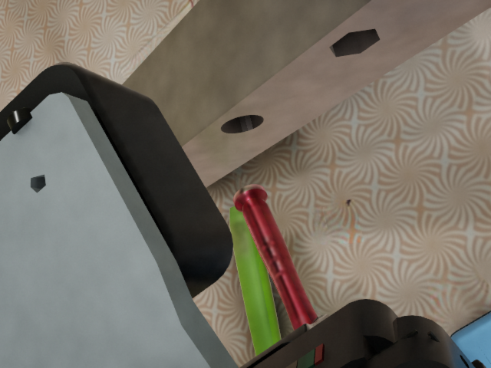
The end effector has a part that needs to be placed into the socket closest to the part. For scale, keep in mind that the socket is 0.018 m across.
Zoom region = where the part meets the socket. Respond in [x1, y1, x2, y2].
[130, 70, 370, 310]
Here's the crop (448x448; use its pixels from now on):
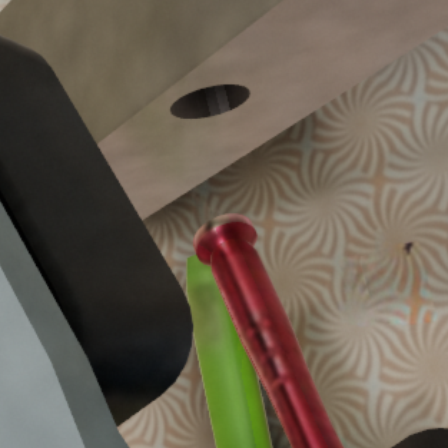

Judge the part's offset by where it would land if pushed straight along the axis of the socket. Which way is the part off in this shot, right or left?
It's off to the left.

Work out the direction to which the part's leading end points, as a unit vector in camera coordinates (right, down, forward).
[-0.31, -0.70, 0.65]

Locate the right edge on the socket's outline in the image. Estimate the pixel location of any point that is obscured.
(250, 92)

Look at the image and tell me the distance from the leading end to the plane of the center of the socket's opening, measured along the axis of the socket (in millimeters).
29.9 mm

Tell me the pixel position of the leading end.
(221, 232)

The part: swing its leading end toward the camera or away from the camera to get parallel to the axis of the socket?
Toward

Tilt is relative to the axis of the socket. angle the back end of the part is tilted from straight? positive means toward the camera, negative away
+25.5°

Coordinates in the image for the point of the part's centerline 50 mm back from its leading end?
(307, 427)

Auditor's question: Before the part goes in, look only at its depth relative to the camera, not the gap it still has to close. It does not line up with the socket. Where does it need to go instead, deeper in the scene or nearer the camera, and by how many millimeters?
Deeper in the scene, 1.7 mm

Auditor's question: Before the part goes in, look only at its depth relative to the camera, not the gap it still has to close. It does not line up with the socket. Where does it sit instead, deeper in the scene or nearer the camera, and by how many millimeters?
Nearer the camera, 1.7 mm

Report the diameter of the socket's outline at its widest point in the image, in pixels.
82 px

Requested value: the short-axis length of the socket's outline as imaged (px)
29 px

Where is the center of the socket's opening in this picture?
(210, 102)

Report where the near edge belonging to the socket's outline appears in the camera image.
(206, 87)

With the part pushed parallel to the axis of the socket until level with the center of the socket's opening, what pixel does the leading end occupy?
(191, 103)

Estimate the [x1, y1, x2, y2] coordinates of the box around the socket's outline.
[169, 84, 250, 119]

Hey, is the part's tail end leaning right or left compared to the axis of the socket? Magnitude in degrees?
Right, 8.4°
